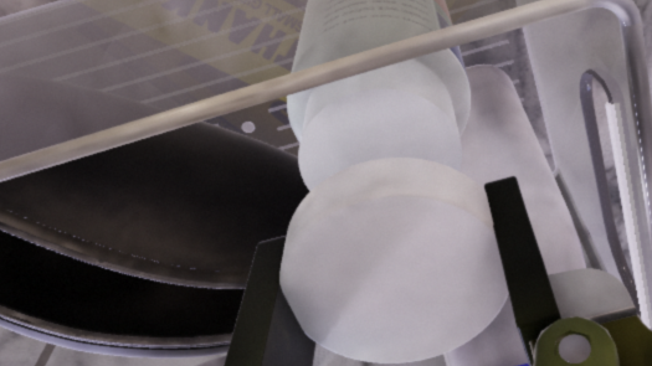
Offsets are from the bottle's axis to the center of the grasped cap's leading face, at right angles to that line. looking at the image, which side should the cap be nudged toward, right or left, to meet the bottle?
left

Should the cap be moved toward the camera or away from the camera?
toward the camera

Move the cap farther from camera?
No

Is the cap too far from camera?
Yes
